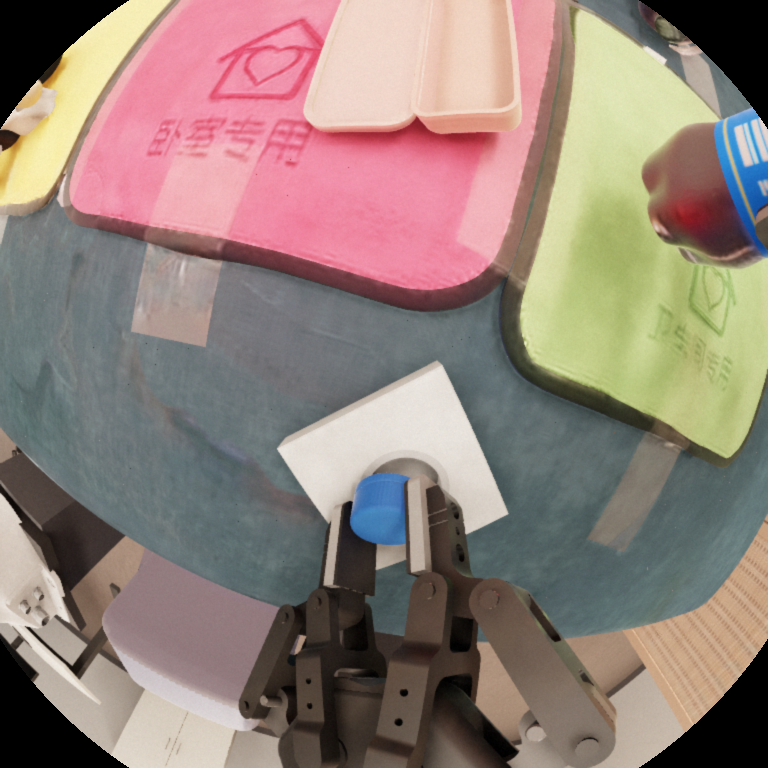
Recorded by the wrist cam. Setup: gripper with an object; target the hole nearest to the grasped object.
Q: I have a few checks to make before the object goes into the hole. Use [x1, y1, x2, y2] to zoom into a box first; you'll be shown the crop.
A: [280, 400, 470, 590]
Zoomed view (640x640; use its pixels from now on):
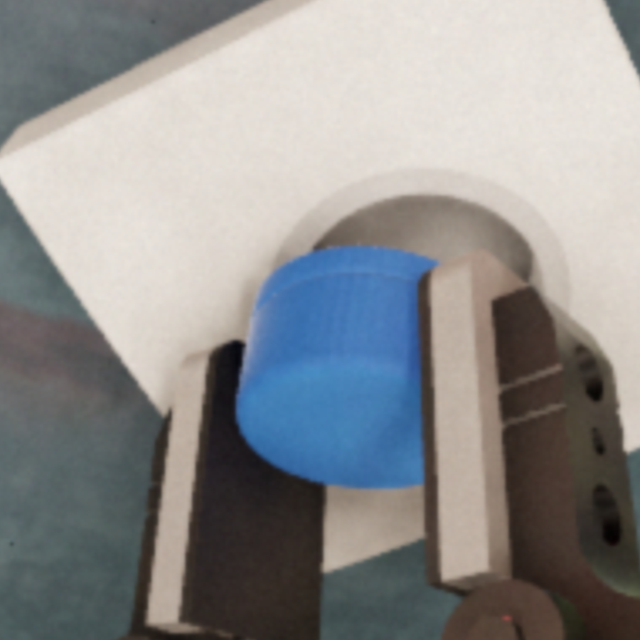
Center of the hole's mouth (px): (420, 305)
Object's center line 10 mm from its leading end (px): (366, 386)
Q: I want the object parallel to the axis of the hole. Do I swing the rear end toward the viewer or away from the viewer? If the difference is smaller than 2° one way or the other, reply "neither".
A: Toward
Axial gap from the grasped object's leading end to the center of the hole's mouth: 7.4 mm
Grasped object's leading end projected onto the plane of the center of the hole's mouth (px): (373, 290)
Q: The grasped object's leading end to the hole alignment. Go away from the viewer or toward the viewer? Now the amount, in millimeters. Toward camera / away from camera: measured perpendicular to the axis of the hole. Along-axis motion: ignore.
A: 2.8 mm away
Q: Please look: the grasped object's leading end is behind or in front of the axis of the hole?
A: In front
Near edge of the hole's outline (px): (413, 193)
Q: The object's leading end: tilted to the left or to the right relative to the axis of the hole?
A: Right
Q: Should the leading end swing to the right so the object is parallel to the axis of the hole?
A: No
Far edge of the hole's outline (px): (426, 404)
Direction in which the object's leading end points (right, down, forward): [0.11, -0.54, 0.83]
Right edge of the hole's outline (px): (544, 293)
